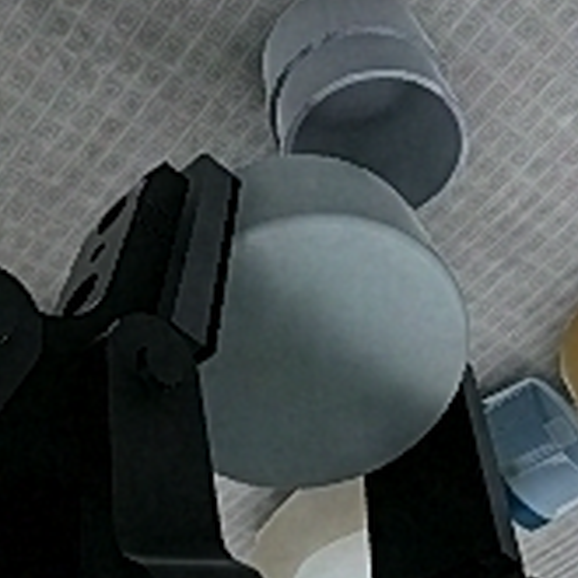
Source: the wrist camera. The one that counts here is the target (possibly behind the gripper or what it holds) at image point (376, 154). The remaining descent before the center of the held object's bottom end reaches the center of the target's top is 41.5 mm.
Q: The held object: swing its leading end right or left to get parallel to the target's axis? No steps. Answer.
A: right
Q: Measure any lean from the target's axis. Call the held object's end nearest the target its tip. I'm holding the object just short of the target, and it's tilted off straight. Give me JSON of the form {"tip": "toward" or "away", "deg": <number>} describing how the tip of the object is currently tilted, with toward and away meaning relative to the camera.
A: {"tip": "away", "deg": 9}
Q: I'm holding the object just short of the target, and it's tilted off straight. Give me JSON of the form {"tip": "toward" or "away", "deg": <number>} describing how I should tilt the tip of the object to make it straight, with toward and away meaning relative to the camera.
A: {"tip": "toward", "deg": 9}
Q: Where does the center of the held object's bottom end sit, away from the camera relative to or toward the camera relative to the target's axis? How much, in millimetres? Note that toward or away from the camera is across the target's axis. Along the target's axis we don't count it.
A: toward, 5.5 mm
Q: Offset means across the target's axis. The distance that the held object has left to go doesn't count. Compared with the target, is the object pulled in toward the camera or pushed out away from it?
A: Pulled in
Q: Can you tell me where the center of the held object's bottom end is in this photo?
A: (291, 282)
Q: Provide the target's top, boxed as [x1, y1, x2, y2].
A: [284, 71, 468, 227]
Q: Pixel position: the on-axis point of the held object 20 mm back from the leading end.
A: (310, 355)
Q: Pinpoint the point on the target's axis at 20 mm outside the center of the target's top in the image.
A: (394, 205)
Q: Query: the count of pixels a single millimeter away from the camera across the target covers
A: 3.4
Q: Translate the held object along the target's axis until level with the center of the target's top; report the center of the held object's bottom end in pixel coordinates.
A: (276, 156)
